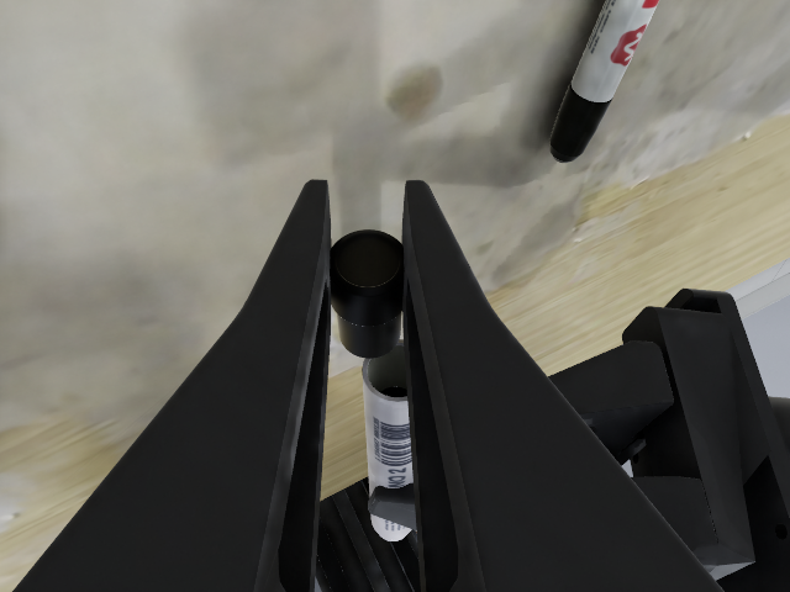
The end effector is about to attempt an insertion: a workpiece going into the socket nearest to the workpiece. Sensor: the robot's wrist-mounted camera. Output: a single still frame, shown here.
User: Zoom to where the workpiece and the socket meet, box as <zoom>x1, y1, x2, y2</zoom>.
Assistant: <zoom>220, 220, 460, 460</zoom>
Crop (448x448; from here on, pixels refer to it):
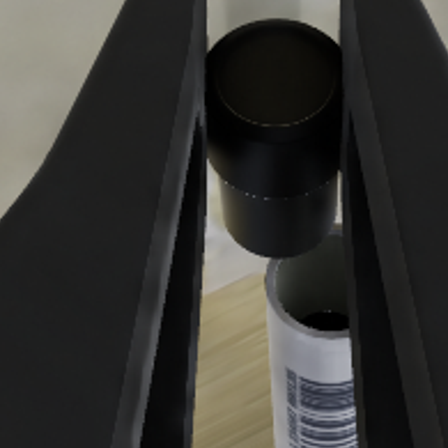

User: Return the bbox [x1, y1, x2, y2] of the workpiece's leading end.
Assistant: [222, 161, 337, 261]

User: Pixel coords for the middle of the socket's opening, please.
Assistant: (330, 279)

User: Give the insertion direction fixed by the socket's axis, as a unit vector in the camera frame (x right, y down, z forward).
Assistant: [-0.01, 0.56, 0.83]

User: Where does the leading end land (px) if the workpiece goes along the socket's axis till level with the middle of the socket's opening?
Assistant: (281, 251)

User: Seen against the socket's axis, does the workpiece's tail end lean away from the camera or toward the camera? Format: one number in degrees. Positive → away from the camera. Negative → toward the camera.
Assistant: -2

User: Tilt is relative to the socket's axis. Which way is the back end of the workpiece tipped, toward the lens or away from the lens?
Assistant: Toward the lens

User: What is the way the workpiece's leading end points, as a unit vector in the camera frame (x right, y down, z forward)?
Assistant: [-0.02, 0.53, 0.84]

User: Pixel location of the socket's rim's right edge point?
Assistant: (387, 278)

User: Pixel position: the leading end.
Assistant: (279, 210)

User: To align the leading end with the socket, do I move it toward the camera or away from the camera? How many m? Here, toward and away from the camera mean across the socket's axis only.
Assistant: 0.003 m toward

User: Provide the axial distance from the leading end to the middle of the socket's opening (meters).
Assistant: 0.009

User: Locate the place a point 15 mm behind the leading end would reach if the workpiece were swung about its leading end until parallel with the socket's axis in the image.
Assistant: (276, 127)

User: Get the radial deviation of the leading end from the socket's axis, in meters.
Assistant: 0.006
